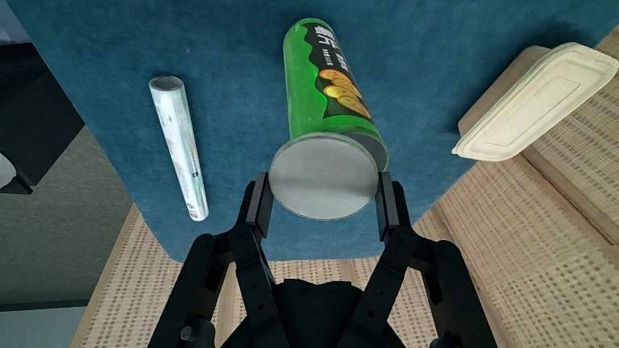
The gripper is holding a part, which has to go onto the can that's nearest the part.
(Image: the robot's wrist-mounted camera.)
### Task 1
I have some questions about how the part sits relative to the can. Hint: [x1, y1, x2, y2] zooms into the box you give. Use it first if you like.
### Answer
[190, 70, 430, 310]
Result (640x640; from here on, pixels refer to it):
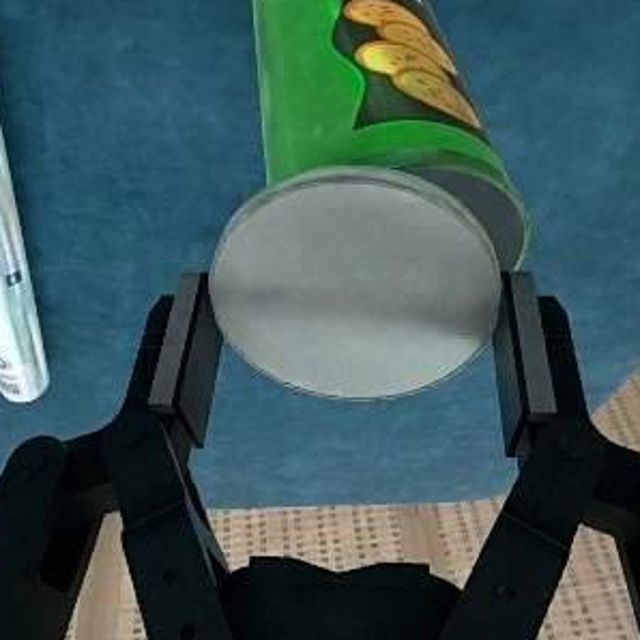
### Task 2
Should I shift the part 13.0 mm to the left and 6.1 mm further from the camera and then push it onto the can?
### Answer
Not yet. That move goes the wrong way. Tilt the part's back end 8° to the right and 12° further from the camera, pivoting on its leading end. Move the part 13.0 mm to the right and 6.1 mm further from the camera. Then slide it straight on.
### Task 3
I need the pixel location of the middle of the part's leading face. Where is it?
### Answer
(353, 288)
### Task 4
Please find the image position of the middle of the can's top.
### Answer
(400, 264)
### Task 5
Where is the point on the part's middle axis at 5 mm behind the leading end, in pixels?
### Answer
(352, 302)
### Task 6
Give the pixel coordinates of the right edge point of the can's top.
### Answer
(530, 236)
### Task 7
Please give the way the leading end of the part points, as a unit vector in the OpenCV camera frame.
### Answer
[0.08, -0.63, 0.77]
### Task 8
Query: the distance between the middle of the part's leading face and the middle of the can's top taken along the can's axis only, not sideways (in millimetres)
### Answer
9.3 mm
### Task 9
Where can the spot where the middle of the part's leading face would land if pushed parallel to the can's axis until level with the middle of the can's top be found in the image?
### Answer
(348, 260)
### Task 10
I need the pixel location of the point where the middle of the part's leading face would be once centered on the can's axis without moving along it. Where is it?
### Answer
(407, 292)
